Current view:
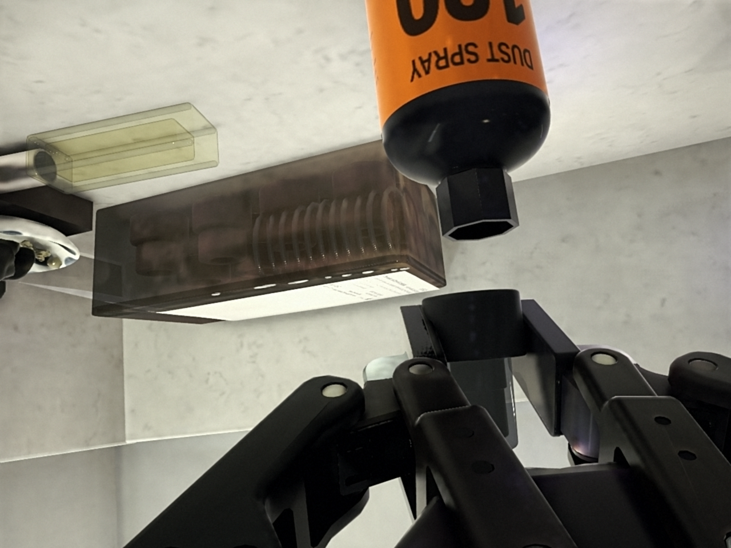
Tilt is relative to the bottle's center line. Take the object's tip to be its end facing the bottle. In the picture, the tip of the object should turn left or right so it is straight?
left
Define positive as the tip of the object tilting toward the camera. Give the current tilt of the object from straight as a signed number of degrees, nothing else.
4
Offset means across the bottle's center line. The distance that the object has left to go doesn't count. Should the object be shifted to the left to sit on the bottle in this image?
No
